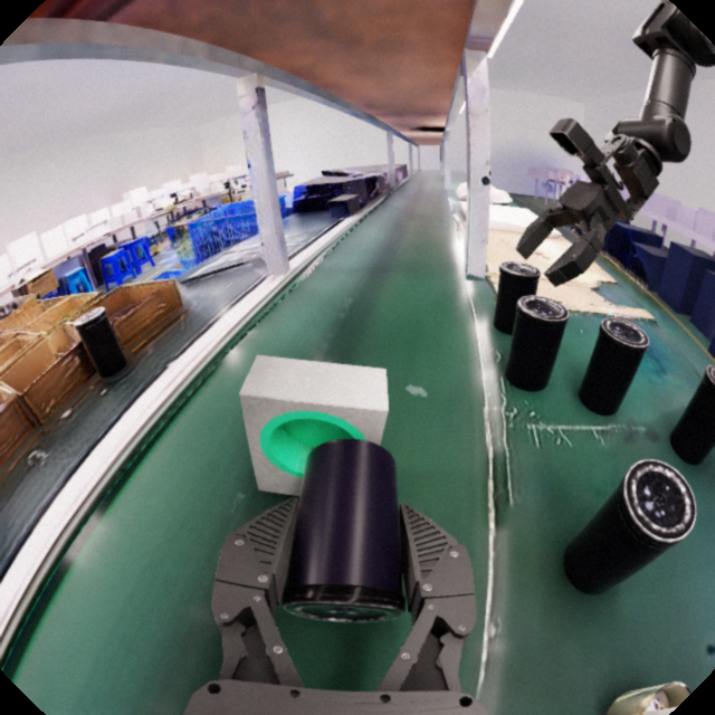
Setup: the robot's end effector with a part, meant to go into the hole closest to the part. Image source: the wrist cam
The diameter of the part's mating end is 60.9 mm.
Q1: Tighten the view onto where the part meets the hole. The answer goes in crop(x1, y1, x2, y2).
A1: crop(220, 375, 560, 715)
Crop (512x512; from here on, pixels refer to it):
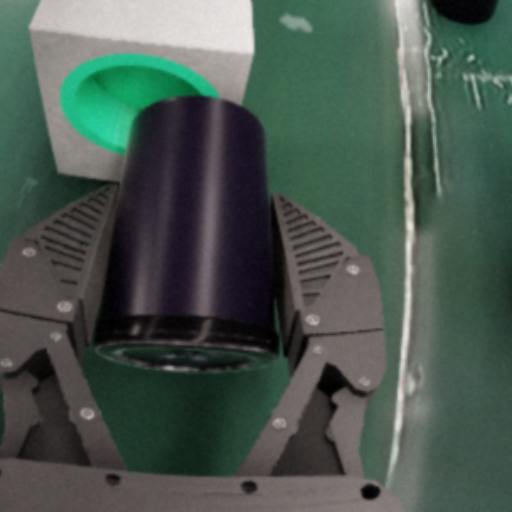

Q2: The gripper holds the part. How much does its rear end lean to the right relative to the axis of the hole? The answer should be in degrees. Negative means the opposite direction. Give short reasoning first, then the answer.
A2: Leading end at (197,138)
50 mm back along its center line: (191,240)
If it were straight, that would be at (191,239)
The difference has a component of 0.7 px to the right
At about 2.61 px/mm, that's 0.7 / 2.61 = 0.3 mm
Its rear end leans asin(0.3 / 50) = 0° that way
Final answer: 0

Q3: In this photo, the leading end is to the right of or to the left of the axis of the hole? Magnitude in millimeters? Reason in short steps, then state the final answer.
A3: Leading end at (197,138), hole at (141,113)
Gap along the axis ≈ 12.7 mm
Pushed straight in, it lands at (198,116)
Its miss has a component of 57.5 px to the right
Scale that way ≈ 2.16 px/mm
Offset = 57.5 / 2.16 = 26.6 mm
Final answer: 26.6 mm right

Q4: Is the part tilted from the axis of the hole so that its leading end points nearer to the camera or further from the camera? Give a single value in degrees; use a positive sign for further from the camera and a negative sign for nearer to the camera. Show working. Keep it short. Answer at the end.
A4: Leading end at (197,138)
50 mm back along its center line: (191,240)
If it were straight, that would be at (191,239)
The difference has a component of 0.5 px further from the camera
At about 1.03 px/mm, that's 0.5 / 1.03 = 0.5 mm
Its rear end leans asin(0.5 / 50) = 1° that way, so its leading end points nearer to the camera
Final answer: -1
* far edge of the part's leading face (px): (190,172)
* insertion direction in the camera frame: [0.03, -0.57, 0.82]
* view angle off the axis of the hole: 52 deg
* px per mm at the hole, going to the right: 2.1
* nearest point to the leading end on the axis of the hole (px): (137,134)
